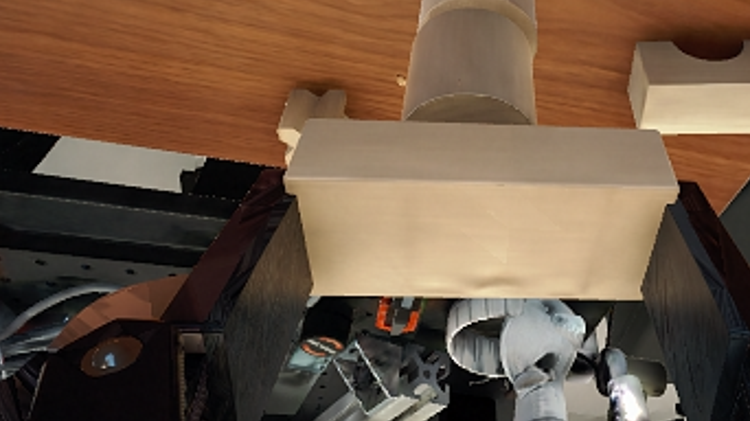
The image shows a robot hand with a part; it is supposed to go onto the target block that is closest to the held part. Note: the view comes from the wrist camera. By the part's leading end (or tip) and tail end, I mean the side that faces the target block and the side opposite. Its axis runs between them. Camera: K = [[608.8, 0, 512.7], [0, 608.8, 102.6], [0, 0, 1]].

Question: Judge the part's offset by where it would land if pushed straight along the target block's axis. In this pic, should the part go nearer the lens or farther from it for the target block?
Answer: Farther

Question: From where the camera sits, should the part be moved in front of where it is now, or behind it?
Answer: behind

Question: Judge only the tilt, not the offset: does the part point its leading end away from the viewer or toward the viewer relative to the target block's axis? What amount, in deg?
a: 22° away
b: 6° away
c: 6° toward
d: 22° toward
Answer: b

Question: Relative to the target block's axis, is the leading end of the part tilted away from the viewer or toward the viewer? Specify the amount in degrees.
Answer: away, 6°

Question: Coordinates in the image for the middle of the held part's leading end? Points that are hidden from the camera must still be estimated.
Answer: (483, 182)

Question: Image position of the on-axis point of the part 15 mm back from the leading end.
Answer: (482, 246)

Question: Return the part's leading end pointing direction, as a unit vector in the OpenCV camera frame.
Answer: [-0.03, -0.60, 0.80]

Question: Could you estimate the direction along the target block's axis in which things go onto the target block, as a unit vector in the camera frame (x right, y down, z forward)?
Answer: [-0.03, -0.68, 0.73]

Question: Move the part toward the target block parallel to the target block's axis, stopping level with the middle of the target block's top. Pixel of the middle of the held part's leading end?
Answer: (483, 131)

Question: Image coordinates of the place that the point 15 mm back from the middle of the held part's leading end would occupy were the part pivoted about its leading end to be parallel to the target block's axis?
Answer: (482, 252)

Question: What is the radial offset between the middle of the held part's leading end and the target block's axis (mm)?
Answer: 5 mm
